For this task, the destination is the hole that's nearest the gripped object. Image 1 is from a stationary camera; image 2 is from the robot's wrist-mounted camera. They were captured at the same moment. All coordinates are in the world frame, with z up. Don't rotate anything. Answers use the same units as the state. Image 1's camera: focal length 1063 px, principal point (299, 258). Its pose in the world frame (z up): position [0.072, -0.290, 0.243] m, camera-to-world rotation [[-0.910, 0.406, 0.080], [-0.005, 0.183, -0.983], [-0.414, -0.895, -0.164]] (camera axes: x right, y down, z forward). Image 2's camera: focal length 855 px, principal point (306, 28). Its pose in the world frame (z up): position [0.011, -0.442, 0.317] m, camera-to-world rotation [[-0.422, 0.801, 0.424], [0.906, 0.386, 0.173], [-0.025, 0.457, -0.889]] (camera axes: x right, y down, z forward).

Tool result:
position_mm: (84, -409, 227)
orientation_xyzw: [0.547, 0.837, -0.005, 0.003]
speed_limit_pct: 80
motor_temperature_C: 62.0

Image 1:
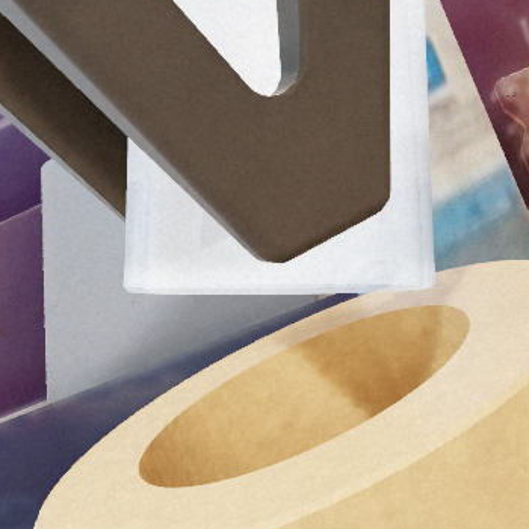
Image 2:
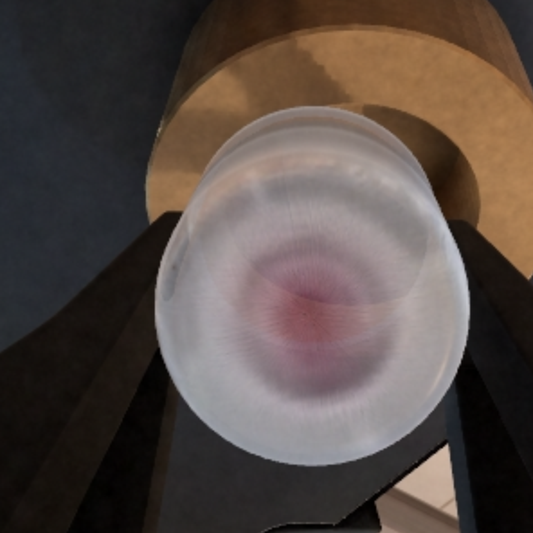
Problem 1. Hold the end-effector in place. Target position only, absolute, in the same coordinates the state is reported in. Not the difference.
(84, -409, 227)
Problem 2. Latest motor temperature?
62.0 C
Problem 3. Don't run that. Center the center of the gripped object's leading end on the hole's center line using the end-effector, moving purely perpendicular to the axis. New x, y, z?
(86, -402, 227)
